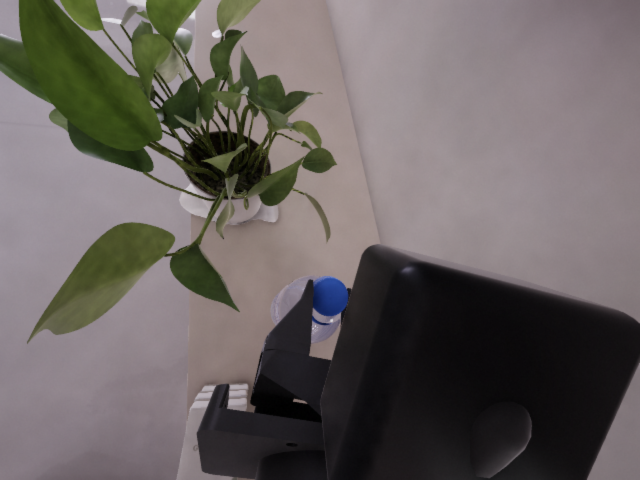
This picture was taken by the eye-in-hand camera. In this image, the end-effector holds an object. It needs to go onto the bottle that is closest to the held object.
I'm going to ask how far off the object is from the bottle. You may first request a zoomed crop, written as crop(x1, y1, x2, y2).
crop(270, 250, 380, 360)
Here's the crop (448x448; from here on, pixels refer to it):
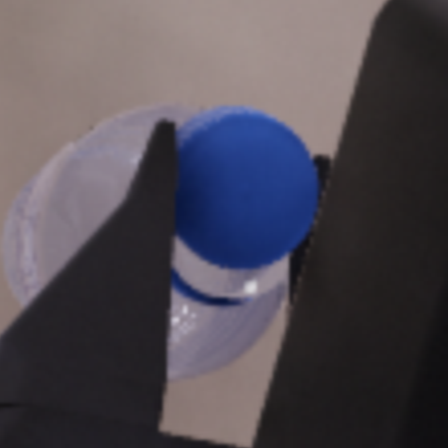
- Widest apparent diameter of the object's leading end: 155 px
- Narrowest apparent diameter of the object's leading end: 148 px
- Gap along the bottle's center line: 7 mm
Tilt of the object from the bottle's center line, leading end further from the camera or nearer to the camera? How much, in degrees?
10° further
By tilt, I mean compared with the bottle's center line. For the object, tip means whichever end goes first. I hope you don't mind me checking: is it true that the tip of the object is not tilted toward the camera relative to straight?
Yes
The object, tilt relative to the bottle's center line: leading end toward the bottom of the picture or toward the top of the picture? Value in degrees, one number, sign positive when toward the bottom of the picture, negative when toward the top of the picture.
-10
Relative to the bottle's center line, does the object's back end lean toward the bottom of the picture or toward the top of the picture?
Down
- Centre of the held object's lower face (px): (231,182)
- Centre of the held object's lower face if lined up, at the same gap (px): (251,229)
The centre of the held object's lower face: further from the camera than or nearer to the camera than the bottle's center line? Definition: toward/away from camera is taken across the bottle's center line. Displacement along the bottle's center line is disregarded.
Nearer
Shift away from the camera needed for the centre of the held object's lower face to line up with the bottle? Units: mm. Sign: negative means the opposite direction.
3
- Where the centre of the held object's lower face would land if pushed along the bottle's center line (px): (220,184)
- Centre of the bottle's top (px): (239,230)
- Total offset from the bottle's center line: 10 mm
